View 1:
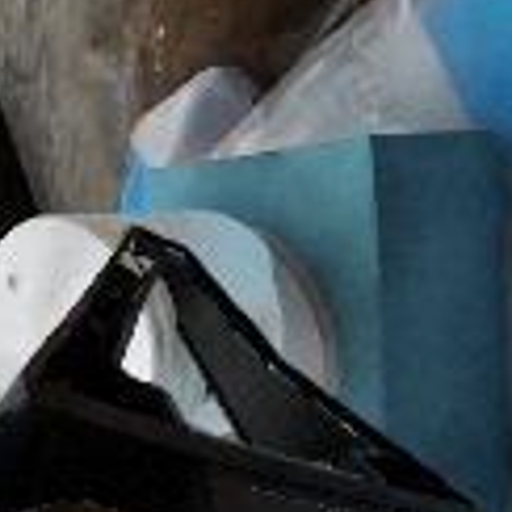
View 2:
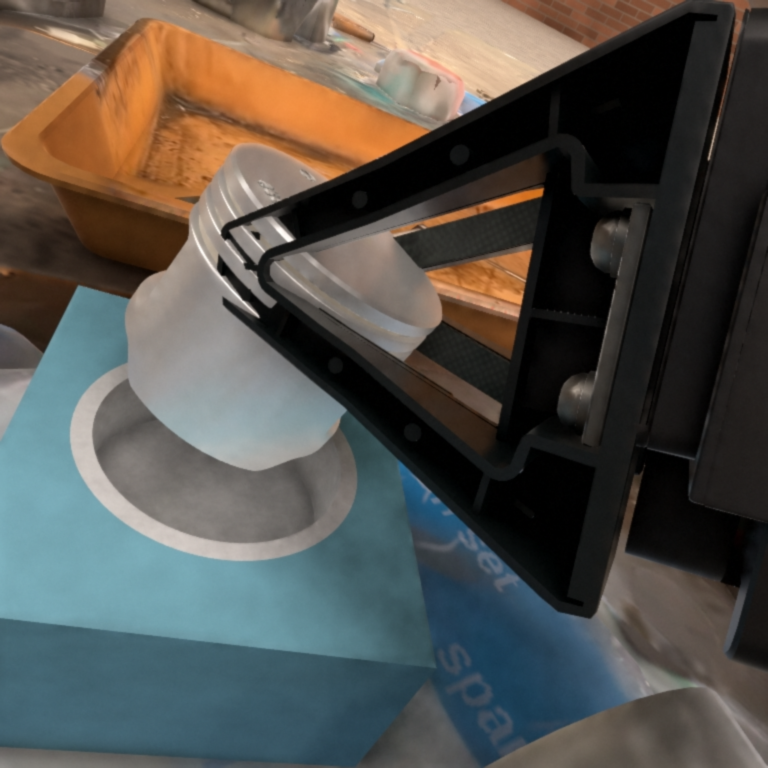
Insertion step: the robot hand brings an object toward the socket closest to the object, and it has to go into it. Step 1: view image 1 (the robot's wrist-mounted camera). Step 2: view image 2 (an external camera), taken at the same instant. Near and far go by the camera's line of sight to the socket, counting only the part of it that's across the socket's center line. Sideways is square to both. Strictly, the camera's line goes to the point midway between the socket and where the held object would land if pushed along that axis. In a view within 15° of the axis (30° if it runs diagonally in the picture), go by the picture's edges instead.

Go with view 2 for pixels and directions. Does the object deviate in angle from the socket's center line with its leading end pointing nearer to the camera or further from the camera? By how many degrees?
4 degrees nearer
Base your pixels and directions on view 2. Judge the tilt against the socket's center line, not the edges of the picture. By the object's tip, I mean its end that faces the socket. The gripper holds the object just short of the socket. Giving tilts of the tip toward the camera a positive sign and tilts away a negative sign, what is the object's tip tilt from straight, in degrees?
+4°
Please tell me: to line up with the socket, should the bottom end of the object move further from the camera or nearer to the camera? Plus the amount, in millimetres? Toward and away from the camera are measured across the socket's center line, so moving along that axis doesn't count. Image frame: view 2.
9.2 mm nearer
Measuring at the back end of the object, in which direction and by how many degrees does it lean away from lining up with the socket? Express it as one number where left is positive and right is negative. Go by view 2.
-17°
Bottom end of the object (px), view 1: (198, 323)
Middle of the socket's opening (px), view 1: (243, 358)
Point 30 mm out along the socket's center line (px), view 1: (135, 378)
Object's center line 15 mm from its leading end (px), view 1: (156, 331)
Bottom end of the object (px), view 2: (225, 379)
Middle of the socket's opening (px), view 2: (225, 442)
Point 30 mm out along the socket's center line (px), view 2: (263, 340)
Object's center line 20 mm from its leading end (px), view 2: (274, 319)
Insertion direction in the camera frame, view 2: [-0.39, 0.75, 0.53]
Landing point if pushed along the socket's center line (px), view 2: (214, 411)
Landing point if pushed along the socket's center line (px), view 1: (233, 317)
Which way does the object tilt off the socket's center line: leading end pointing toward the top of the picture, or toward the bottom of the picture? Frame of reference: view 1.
Up
